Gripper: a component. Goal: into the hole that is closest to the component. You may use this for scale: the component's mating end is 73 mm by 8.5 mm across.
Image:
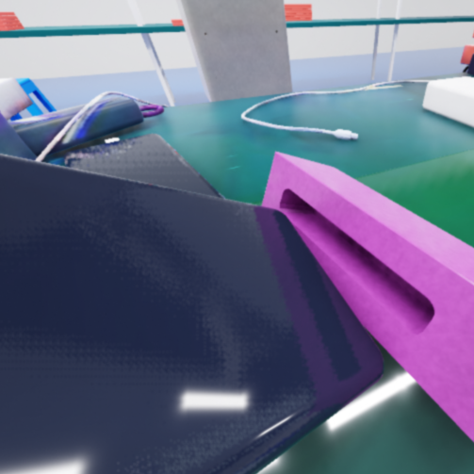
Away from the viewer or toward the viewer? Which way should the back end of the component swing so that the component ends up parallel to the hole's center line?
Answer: away
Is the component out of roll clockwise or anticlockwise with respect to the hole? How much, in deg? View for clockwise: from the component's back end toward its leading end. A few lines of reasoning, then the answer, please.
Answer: Across its leading end, its midline runs from (281, 219) to (380, 366)
Matched to the hole, that would run from (274, 232) to (394, 352)
So it's rolled about 12° clockwise
=> clockwise, 12°
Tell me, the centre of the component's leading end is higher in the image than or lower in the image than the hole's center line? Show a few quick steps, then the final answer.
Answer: Leading end at (322, 279), hole at (336, 244)
Gap along the axis ≈ 1.1 mm
Pushed straight in, it lands at (324, 279)
Its miss has a component of 33.0 px toward the bottom of the picture
Scale that way ≈ 2.84 px/mm
Offset = 33.0 / 2.84 = 11.6 mm
=> lower
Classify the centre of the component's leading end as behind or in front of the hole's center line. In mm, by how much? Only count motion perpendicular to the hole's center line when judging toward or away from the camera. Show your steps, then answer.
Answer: Leading end at (322, 279), hole at (336, 244)
Gap along the axis ≈ 1.1 mm
Pushed straight in, it lands at (324, 279)
Its miss has a component of 15.7 px away from the viewer
Scale that way ≈ 1.98 px/mm
Offset = 15.7 / 1.98 = 7.9 mm
=> behind, 7.9 mm
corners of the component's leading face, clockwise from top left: (285, 211), (389, 359), (371, 372), (276, 226)
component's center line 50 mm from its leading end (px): (157, 294)
